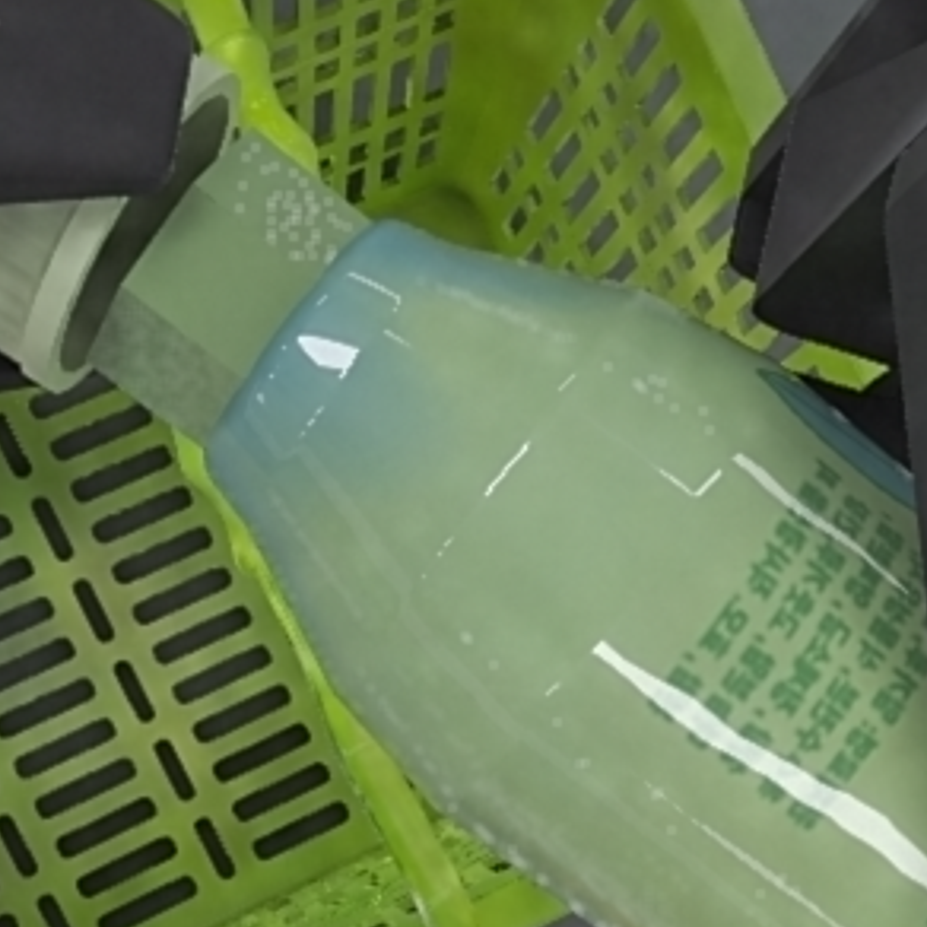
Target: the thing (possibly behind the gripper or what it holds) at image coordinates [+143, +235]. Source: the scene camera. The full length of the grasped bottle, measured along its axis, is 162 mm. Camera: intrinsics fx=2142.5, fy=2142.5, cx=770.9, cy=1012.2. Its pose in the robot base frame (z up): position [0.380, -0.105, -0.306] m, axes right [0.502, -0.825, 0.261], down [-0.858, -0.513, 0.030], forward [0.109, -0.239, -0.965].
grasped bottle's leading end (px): (174, 248)
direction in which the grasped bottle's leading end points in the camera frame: [-0.77, -0.58, -0.26]
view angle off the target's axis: 79.9°
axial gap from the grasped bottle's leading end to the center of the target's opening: 2.8 mm
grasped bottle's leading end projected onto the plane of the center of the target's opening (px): (146, 230)
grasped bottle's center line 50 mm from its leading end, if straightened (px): (644, 563)
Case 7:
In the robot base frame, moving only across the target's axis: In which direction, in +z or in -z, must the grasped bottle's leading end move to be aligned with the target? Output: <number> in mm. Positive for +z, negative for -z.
0.0
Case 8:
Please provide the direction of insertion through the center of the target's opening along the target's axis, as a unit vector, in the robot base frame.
[0.00, 1.00, 0.00]
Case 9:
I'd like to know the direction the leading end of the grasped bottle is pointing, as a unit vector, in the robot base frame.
[0.08, 1.00, 0.04]
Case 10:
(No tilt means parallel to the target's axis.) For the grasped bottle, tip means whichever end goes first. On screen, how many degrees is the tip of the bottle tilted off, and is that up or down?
4.9°, up
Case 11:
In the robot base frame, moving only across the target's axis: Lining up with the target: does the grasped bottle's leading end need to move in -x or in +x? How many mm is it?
-x, 0.5 mm
